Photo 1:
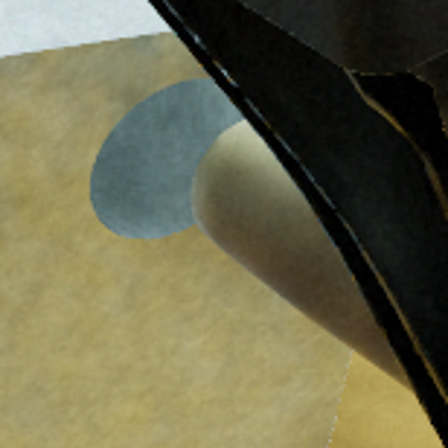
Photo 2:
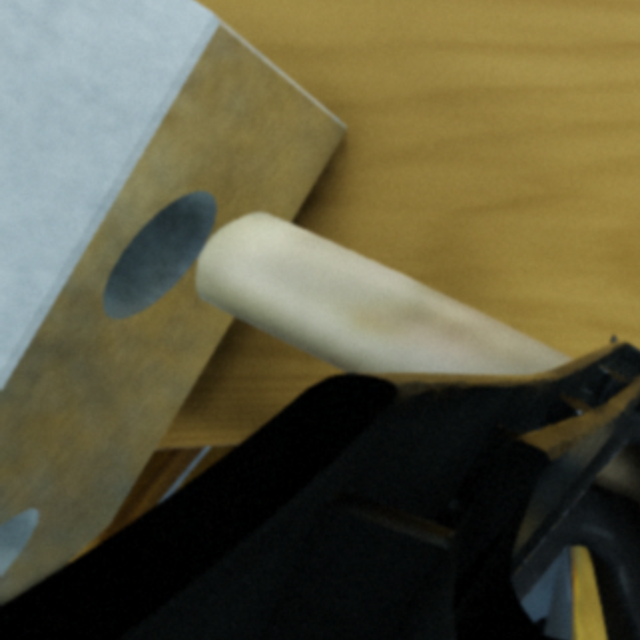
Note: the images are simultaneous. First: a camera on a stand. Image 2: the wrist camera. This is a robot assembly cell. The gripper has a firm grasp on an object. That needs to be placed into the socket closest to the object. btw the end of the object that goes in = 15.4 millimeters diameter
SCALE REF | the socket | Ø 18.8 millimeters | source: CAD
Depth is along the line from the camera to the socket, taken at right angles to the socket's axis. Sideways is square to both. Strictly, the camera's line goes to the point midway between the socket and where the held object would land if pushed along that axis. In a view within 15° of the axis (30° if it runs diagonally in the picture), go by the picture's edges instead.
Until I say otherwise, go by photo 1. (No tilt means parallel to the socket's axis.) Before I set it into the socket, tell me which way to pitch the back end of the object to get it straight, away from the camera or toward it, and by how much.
Away from the camera by 7°
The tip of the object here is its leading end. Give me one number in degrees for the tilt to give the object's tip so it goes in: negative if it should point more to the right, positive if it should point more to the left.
-10°
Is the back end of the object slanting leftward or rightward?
It slants rightward.
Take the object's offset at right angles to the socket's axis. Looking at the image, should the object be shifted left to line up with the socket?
Yes
